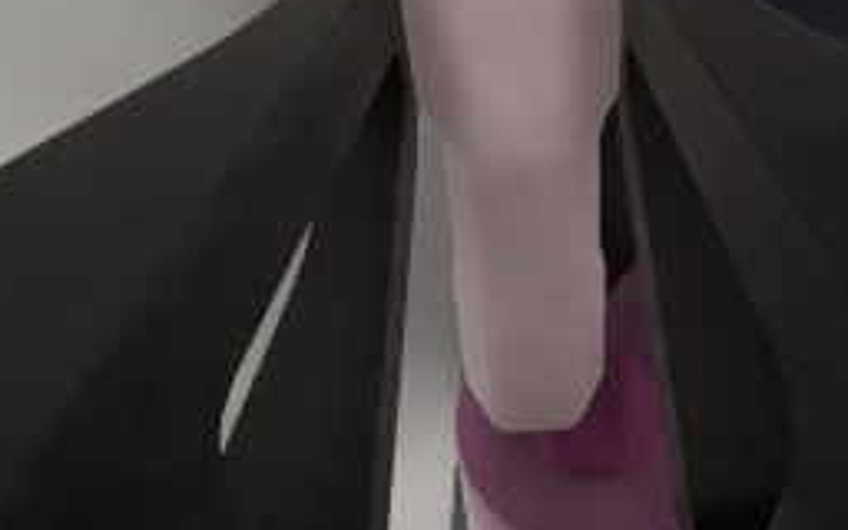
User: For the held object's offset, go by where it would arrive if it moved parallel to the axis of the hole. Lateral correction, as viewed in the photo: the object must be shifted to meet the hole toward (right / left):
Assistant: Right

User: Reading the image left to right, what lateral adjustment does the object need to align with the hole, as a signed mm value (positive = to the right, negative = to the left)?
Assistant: +8.2 mm

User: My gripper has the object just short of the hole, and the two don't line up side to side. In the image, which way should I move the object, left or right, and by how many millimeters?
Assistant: Right, 8.2 mm

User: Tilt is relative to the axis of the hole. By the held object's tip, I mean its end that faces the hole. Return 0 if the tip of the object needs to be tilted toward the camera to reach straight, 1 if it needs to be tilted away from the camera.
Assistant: 1

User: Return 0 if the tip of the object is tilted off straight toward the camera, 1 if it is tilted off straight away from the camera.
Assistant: 0

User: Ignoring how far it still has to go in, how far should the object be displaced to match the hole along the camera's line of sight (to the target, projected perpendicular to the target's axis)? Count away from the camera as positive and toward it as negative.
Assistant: -2.5 mm

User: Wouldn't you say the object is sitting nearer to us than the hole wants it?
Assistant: No
